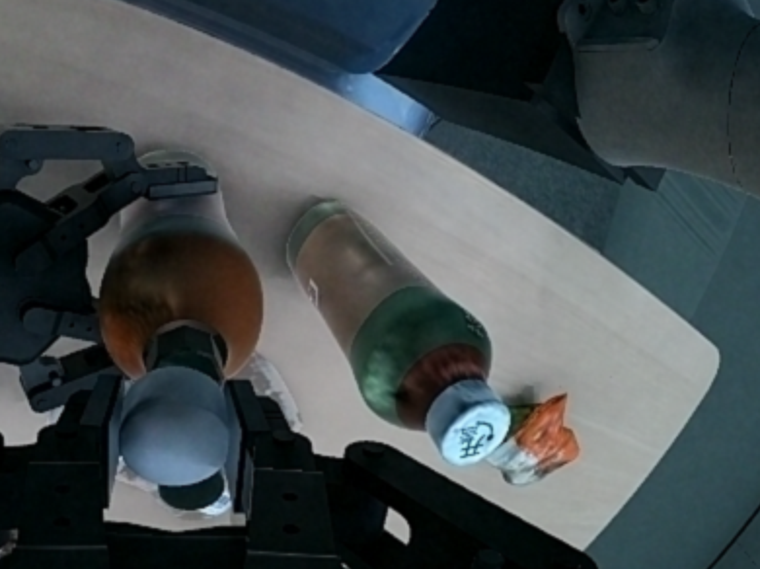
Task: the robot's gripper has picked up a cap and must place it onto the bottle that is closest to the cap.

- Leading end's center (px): [175, 408]
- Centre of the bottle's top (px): [185, 379]
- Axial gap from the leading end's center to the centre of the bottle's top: 15.8 mm
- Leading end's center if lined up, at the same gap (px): [188, 410]
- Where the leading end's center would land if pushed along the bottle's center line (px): [173, 378]
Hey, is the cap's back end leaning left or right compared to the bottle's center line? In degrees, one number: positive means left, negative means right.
+2
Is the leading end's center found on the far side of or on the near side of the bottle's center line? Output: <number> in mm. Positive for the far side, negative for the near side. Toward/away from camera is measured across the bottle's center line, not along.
-1.1
